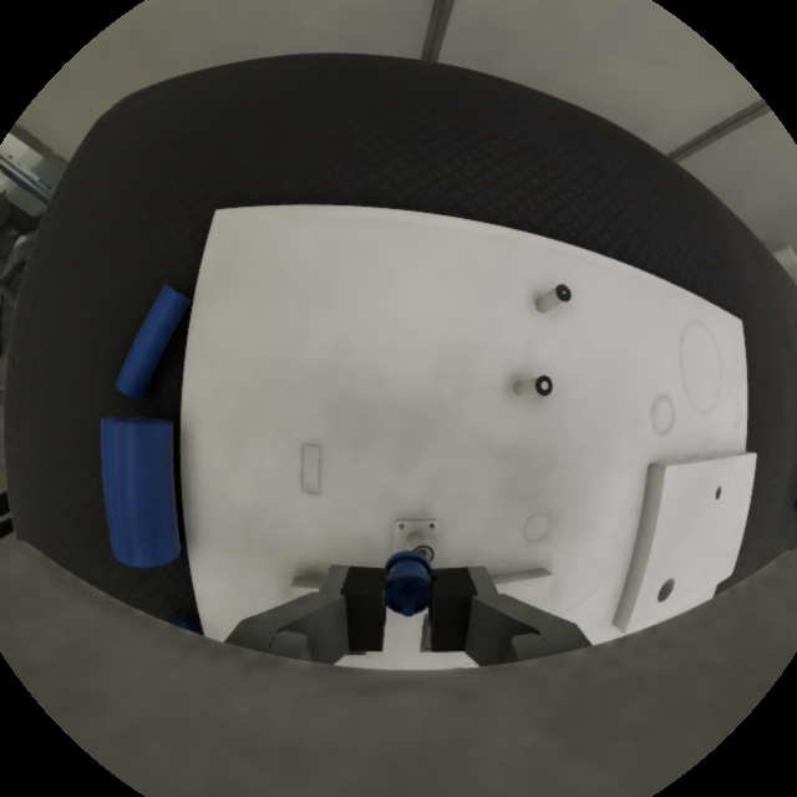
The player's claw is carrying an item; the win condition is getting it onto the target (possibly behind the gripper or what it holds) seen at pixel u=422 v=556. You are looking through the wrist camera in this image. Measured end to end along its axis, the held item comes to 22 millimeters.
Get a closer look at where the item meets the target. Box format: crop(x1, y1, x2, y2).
crop(330, 510, 460, 640)
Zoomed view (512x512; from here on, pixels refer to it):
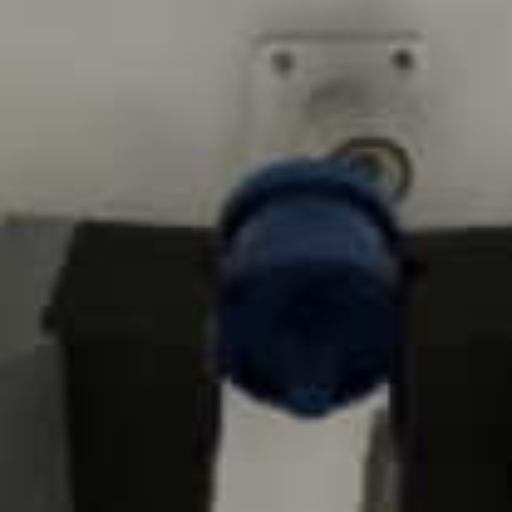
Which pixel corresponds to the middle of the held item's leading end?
(308, 236)
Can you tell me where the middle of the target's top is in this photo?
(367, 179)
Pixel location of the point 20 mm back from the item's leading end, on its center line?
(309, 381)
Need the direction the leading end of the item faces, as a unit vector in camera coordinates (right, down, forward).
[0.03, 0.02, 1.00]
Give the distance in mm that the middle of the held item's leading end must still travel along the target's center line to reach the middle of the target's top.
17.2 mm
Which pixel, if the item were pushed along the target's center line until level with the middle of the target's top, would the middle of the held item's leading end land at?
(281, 147)
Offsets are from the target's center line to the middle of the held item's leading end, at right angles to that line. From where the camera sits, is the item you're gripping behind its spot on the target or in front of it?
In front
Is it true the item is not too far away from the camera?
Yes
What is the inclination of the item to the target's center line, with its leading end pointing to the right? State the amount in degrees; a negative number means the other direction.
8
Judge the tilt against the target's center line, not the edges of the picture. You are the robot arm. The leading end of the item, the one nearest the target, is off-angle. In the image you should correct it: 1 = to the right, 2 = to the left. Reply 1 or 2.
2
